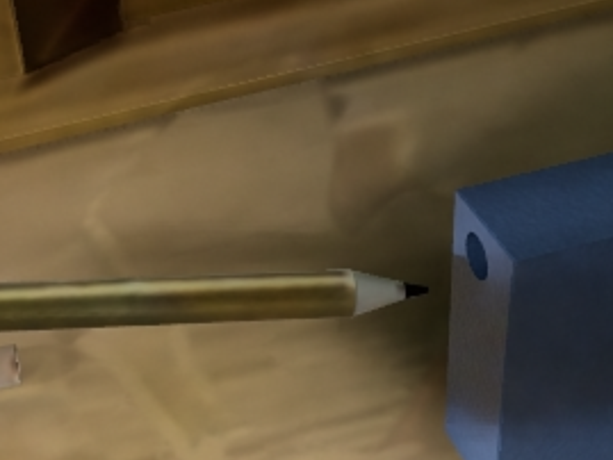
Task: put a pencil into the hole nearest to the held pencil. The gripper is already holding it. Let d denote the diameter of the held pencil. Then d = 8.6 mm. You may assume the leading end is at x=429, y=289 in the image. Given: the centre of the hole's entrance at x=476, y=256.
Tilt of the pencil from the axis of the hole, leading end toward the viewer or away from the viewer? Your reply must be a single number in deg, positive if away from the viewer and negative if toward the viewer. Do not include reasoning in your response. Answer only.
-3

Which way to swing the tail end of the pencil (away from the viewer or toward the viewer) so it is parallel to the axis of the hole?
toward

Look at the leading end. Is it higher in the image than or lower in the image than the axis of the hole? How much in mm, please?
4 mm lower

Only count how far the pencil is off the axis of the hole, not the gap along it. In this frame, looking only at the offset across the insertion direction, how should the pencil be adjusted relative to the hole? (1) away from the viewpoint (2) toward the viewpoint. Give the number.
1

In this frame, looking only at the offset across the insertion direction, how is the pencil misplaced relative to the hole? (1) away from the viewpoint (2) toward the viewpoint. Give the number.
2

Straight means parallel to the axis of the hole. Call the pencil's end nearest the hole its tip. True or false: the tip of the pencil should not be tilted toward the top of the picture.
False

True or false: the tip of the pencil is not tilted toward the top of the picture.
True
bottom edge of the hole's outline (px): x=483, y=281
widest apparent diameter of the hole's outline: 50 px
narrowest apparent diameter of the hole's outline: 19 px
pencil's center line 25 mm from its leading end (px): x=292, y=295
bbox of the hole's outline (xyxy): [465, 232, 487, 280]
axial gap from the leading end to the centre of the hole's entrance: 12 mm
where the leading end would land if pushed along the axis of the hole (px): x=490, y=274
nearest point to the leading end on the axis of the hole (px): x=416, y=271
